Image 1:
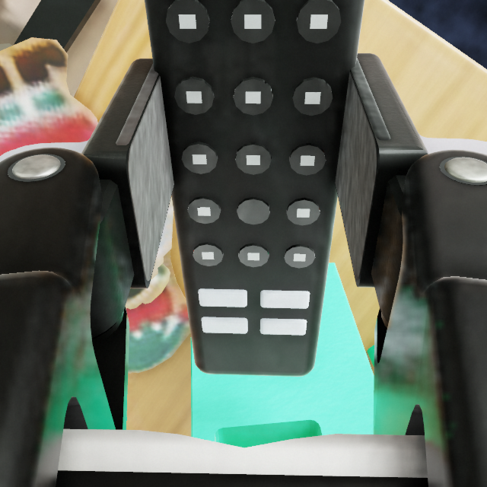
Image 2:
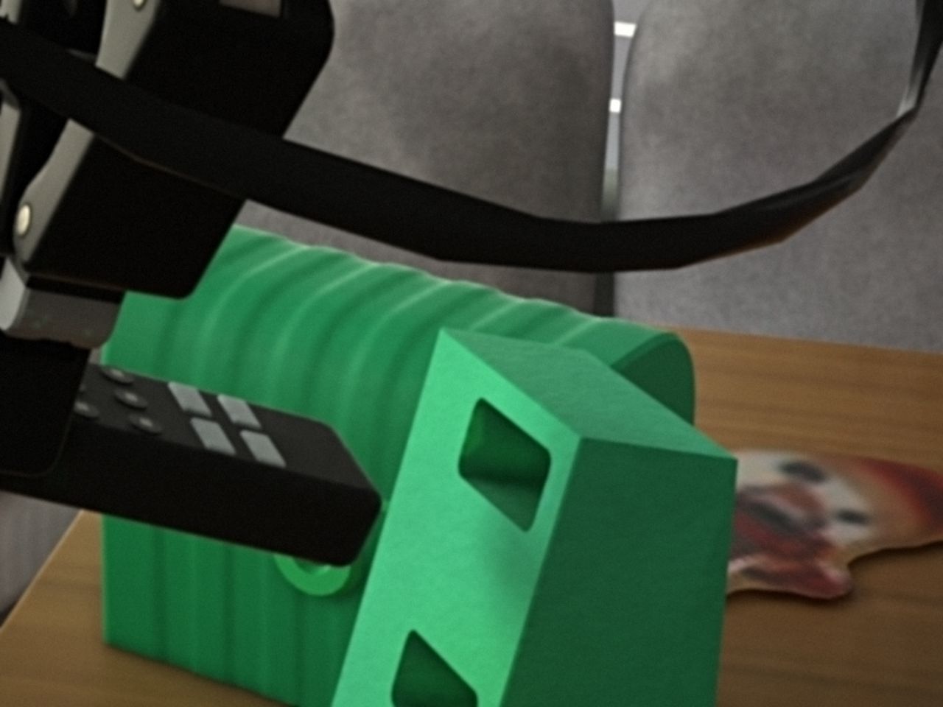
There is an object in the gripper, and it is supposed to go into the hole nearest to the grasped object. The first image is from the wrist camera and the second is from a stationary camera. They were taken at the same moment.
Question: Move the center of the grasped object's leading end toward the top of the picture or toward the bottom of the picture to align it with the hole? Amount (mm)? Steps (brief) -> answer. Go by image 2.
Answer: Leading end at (348, 497), hole at (503, 463)
Gap along the axis ≈ 31.5 mm
Pushed straight in, it lands at (496, 515)
Its miss has a component of 52.8 px toward the bottom of the picture
Scale that way ≈ 5.3 px/mm
Offset = 52.8 / 5.3 = 10.0 mm
Final answer: Up, 10.0 mm
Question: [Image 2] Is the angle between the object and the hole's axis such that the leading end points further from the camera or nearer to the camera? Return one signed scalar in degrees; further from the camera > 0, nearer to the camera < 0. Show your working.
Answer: If it were straight, the object would be seen about 63° from end-on
It's seen about 62° from end-on
Its tail end leans 63 - 62 = 1° nearer to the camera, so its leading end points further from the camera
Final answer: 1
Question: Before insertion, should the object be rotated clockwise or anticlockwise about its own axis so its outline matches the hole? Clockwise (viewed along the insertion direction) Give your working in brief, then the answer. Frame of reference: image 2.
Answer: Across its leading end, its midline runs from (331, 531) to (364, 462)
Matched to the hole, that would run from (333, 533) to (362, 460)
So it's rolled about 7° clockwise
Final answer: Anticlockwise
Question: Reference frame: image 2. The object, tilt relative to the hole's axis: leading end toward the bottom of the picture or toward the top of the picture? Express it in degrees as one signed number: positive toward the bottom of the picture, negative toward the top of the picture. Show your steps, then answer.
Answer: Leading end at (348, 497)
50 mm back along its center line: (101, 437)
If it were straight, that would be at (93, 465)
The difference has a component of 28.6 px toward the top of the picture
At about 5.75 px/mm, that's 28.6 / 5.75 = 5.0 mm
Its tail end leans asin(5.0 / 50) = 6° that way, so its leading end points toward the bottom of the picture
Final answer: 6
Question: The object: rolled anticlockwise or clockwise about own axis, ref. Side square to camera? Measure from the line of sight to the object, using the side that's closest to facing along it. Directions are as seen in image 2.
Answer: Clockwise
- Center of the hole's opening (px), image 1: (269, 447)
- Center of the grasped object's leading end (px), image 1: (254, 355)
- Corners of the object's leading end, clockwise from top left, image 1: (204, 332), (306, 335), (309, 380), (199, 376)
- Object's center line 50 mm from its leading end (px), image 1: (254, 221)
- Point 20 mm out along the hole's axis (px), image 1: (269, 407)
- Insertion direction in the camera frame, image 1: [0.03, 0.79, 0.61]
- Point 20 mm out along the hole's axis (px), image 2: (410, 450)
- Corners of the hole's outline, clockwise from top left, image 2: (477, 393), (554, 454), (529, 537), (454, 471)
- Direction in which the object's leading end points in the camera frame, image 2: [0.84, 0.23, 0.50]
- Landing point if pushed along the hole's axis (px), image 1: (256, 421)
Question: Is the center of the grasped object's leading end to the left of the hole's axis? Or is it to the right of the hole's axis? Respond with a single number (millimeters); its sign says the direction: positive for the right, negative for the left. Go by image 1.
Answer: -3.9
